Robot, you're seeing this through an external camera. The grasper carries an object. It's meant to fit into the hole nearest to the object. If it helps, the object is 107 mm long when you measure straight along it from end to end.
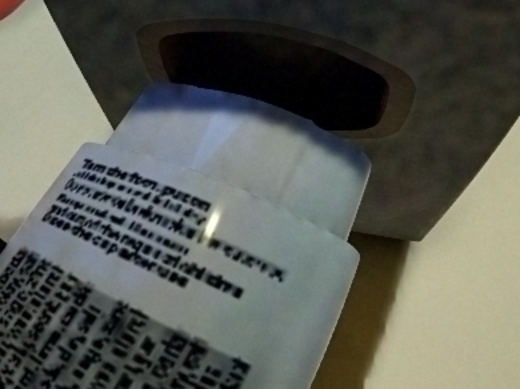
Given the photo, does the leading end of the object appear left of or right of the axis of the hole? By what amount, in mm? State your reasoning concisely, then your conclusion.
Leading end at (251,144), hole at (270,85)
Gap along the axis ≈ 12.4 mm
Pushed straight in, it lands at (270,84)
Its miss has a component of 0.4 px right
Scale that way ≈ 5.54 px/mm
Offset = 0.4 / 5.54 = 0.1 mm
Answer: right, 0.1 mm
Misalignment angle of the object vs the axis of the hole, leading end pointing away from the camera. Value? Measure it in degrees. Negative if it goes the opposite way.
5
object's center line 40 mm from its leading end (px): (129,363)
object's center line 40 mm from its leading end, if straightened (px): (165,378)
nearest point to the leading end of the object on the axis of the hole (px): (251,145)
